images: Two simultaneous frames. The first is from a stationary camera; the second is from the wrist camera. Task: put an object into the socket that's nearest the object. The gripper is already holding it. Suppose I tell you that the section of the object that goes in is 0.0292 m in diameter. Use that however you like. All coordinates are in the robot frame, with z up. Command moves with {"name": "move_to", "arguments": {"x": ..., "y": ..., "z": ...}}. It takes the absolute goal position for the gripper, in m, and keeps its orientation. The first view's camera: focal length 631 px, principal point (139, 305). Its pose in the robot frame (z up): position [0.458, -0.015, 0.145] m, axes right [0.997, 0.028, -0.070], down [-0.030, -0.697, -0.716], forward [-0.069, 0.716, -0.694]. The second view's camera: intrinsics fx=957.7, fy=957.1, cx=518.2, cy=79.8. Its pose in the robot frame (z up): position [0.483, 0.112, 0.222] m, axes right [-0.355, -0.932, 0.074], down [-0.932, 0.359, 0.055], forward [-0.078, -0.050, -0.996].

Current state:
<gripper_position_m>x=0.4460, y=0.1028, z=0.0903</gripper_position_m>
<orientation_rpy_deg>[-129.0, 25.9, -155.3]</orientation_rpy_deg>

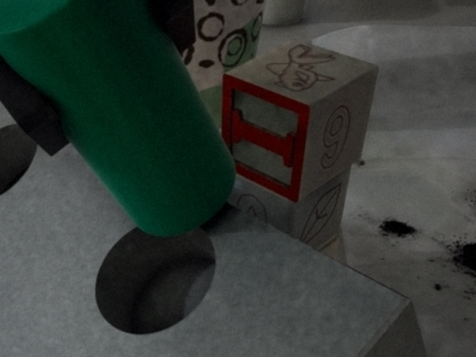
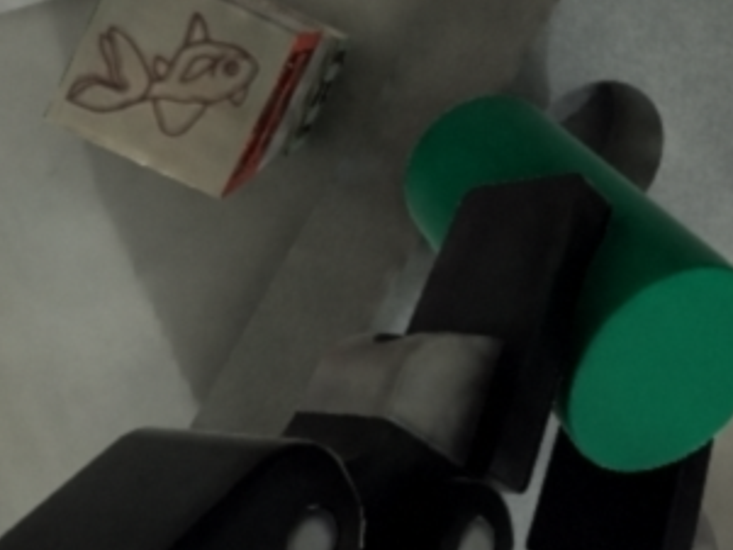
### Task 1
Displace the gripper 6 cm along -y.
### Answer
{"name": "move_to", "arguments": {"x": 0.4460, "y": 0.0428, "z": 0.0903}}
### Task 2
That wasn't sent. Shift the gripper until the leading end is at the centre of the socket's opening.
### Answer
{"name": "move_to", "arguments": {"x": 0.4388, "y": 0.0836, "z": 0.0799}}
